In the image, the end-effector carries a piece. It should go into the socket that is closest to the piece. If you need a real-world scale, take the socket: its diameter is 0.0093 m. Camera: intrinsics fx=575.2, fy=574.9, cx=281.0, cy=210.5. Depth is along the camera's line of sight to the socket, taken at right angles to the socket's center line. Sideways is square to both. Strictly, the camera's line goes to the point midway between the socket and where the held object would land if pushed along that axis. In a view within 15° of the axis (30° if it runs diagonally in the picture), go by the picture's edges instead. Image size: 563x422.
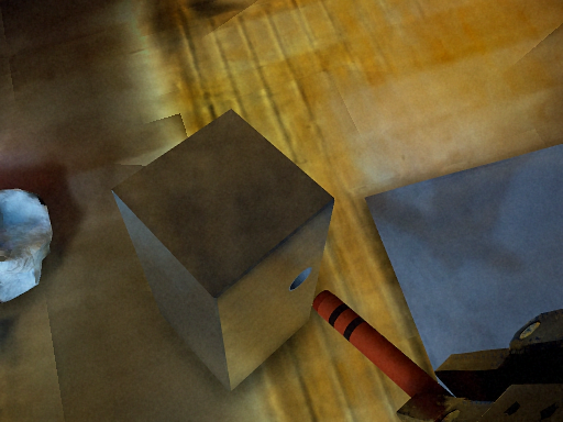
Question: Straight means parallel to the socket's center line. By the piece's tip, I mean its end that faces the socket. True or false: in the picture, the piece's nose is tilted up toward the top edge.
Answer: False
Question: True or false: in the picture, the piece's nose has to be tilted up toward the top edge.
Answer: True
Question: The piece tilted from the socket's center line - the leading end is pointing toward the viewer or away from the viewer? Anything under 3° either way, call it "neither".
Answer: away
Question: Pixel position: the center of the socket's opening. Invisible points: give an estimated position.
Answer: [300, 279]
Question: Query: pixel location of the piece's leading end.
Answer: [320, 298]
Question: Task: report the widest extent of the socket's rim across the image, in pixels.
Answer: 29
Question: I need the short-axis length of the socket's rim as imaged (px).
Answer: 7
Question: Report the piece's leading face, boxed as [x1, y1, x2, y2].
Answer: [311, 289, 329, 308]
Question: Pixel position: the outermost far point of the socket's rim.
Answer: [303, 281]
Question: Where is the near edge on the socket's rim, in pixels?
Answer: [297, 276]
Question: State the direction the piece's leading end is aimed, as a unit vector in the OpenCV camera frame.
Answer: [-0.64, -0.51, 0.57]
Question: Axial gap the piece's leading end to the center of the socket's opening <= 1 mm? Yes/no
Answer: no
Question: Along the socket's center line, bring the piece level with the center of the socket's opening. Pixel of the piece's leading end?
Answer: [300, 279]
